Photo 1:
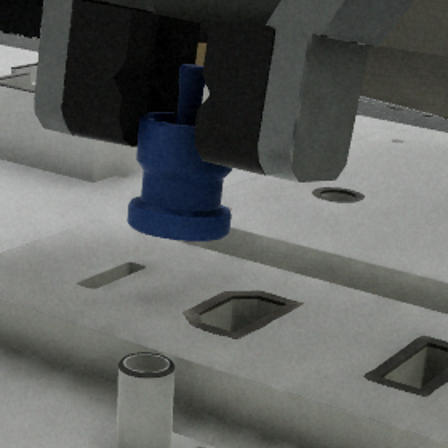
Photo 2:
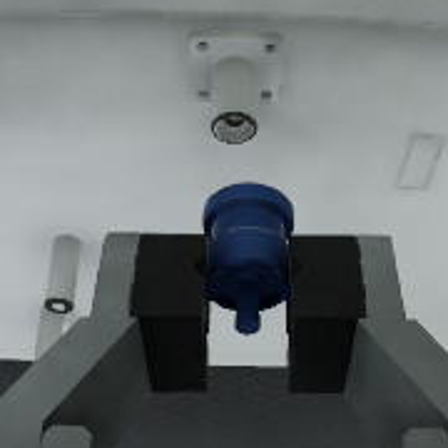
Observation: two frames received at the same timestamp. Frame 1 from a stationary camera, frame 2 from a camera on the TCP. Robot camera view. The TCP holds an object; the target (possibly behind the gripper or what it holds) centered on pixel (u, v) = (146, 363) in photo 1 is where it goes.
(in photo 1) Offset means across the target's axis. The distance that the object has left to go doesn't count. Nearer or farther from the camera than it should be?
farther
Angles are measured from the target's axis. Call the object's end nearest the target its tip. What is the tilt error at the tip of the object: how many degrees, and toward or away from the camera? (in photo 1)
5° toward the camera
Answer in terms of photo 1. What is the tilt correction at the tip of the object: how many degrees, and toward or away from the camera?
5° away from the camera
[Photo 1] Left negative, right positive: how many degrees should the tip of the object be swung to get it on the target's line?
3°
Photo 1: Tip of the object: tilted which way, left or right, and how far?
3° to the left
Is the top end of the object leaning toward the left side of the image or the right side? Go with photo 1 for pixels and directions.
Right side
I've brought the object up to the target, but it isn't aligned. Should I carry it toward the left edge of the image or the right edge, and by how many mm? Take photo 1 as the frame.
The left edge, 4 mm
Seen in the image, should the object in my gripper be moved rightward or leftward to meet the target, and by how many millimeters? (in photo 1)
Leftward, 4 mm
